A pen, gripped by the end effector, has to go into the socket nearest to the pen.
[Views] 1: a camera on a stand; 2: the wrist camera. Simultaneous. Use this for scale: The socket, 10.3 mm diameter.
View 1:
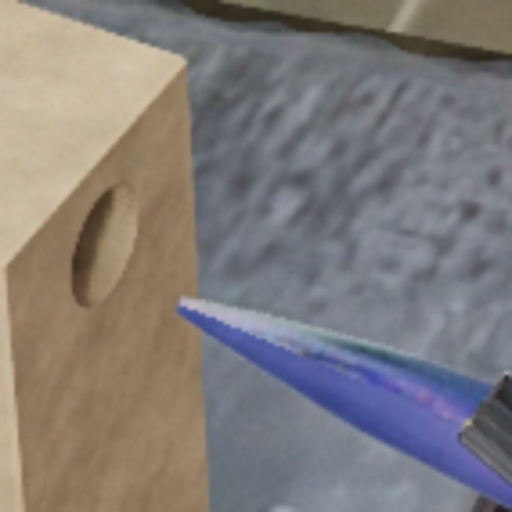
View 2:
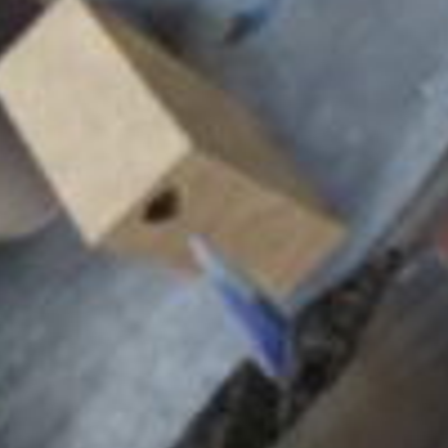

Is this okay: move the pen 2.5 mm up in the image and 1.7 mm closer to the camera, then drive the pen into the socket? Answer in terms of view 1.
No. Swing the pen's rear end 4° up in the image and 7° closer to the camera, pivoting on its leading end. Then make that move, and guide it straight in.
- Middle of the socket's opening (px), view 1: (104, 245)
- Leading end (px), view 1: (179, 304)
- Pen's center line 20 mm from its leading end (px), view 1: (406, 402)
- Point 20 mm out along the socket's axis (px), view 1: (328, 323)
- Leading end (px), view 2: (189, 234)
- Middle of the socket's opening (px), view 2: (166, 204)
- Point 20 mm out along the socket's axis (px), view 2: (218, 279)
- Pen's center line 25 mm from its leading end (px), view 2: (268, 329)
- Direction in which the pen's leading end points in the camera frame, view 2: [-0.64, -0.64, 0.42]
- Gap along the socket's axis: 6.9 mm
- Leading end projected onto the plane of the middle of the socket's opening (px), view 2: (172, 209)
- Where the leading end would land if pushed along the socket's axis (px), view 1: (103, 277)
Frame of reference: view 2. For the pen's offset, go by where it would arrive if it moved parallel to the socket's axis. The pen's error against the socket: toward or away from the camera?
Away
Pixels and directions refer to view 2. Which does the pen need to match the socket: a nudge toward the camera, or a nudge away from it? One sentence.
It needs a nudge toward the camera.
